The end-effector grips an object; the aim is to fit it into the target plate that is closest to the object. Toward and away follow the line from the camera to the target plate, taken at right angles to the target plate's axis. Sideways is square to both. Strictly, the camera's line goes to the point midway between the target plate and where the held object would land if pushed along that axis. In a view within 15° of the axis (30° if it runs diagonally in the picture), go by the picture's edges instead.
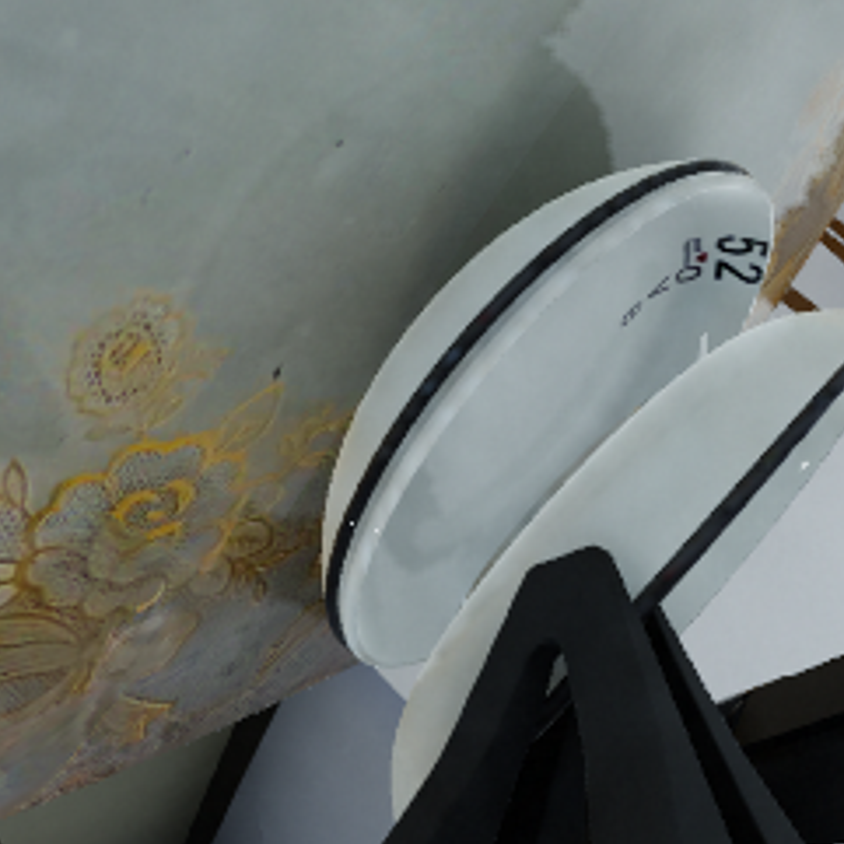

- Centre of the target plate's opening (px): [591, 445]
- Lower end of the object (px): [580, 526]
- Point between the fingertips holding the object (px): [583, 565]
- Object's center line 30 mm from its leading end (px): [666, 602]
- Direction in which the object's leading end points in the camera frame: [-0.72, -0.59, 0.36]
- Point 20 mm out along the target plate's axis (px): [642, 488]
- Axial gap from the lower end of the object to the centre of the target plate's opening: 18.8 mm
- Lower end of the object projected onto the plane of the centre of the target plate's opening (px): [529, 480]
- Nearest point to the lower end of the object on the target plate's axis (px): [638, 485]

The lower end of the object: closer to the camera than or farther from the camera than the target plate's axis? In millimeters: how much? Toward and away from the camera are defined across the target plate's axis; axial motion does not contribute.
Hard to tell from this view: somewhere between 31.0 mm closer and 15.0 mm closer. A closer look or another angle would help.

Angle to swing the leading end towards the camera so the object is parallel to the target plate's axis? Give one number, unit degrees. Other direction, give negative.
0
